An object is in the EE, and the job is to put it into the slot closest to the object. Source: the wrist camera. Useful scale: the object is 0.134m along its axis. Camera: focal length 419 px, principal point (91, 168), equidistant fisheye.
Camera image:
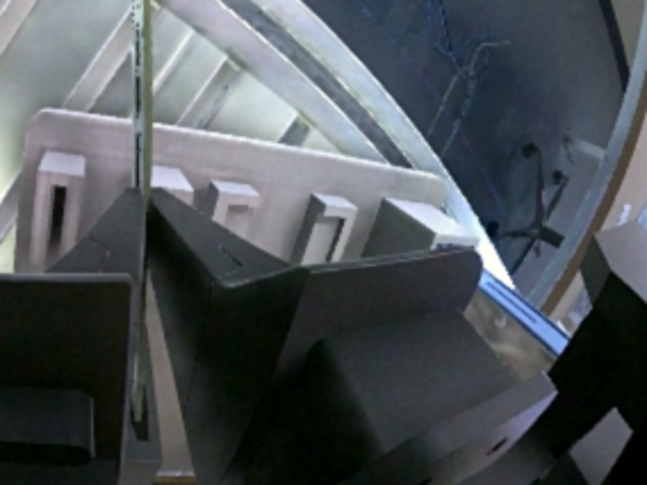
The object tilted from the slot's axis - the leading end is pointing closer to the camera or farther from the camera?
closer

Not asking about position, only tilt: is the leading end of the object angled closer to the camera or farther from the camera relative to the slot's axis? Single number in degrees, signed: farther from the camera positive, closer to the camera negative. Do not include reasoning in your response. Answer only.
-2

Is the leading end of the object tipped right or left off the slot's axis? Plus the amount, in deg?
10 degrees right

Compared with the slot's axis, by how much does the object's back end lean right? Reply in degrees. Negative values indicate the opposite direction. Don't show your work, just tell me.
-10

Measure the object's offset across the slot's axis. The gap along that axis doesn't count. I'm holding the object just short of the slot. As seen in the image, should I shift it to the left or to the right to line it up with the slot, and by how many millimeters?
To the right, 3 mm

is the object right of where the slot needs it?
no

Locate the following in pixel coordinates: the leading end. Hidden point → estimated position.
(134, 389)

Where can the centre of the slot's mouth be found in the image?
(138, 403)

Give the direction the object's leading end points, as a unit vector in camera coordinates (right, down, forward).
[0.02, 0.98, 0.22]

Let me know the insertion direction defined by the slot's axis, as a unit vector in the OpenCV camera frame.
[-0.14, 0.94, 0.31]

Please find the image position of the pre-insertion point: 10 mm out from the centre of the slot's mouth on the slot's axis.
(144, 385)

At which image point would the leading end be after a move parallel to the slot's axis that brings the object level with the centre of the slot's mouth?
(130, 403)
